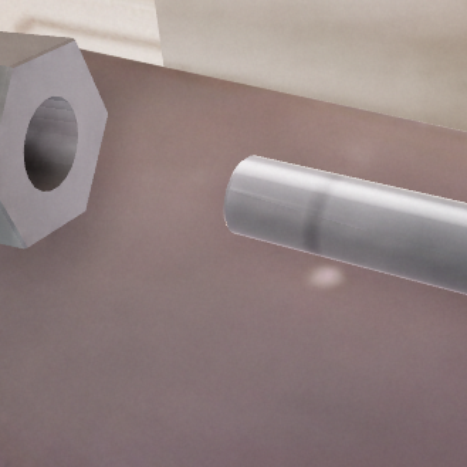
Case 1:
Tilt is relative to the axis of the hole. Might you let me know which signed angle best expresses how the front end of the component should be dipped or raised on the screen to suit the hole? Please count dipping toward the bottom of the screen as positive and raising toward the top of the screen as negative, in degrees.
+4°
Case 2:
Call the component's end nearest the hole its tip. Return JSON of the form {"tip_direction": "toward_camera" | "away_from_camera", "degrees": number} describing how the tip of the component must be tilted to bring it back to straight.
{"tip_direction": "away_from_camera", "degrees": 2}
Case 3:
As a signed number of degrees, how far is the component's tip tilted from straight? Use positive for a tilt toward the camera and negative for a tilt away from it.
+2°
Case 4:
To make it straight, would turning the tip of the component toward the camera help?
No
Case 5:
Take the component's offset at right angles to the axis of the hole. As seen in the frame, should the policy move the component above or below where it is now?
Above
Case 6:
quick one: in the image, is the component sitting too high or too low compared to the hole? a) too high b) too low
b
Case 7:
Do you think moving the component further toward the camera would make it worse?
No
